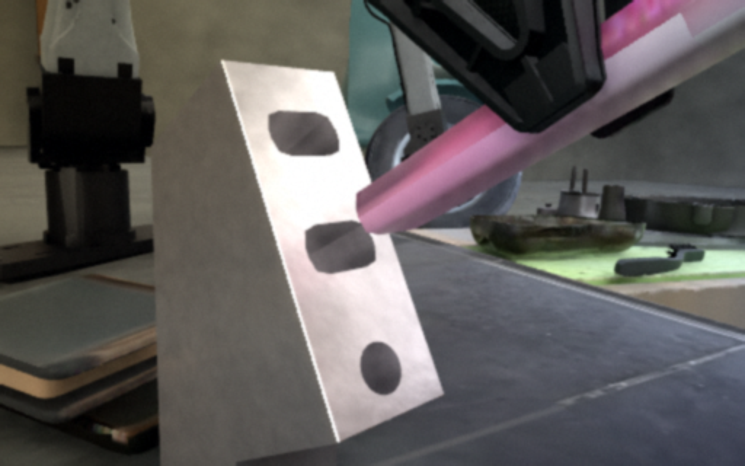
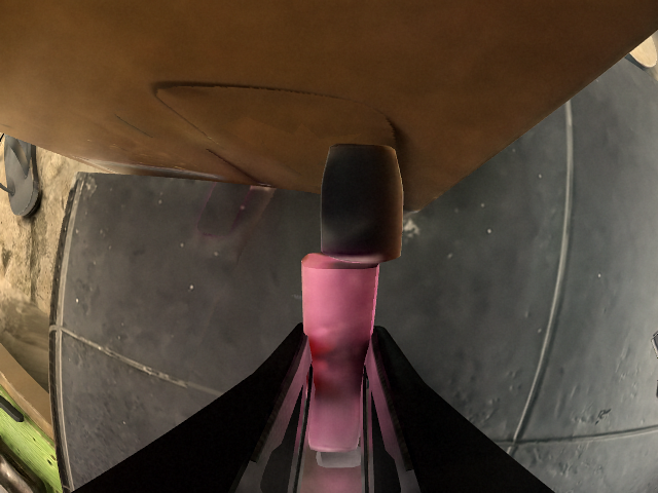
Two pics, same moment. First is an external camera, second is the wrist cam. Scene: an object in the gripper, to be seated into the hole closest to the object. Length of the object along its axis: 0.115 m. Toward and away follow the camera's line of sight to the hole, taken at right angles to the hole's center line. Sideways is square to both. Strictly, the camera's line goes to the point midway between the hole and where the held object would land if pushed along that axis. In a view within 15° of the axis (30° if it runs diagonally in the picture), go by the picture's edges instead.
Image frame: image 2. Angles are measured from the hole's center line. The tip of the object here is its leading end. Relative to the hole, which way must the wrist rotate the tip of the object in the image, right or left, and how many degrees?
Right, 4 degrees
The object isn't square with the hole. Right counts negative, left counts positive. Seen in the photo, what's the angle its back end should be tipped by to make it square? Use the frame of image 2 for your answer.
4°
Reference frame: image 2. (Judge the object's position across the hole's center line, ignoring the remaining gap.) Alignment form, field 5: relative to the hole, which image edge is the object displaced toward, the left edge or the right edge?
Left edge
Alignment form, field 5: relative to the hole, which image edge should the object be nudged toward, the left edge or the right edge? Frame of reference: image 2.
Right edge
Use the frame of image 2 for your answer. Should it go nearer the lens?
No
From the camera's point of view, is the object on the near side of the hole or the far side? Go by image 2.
The near side.
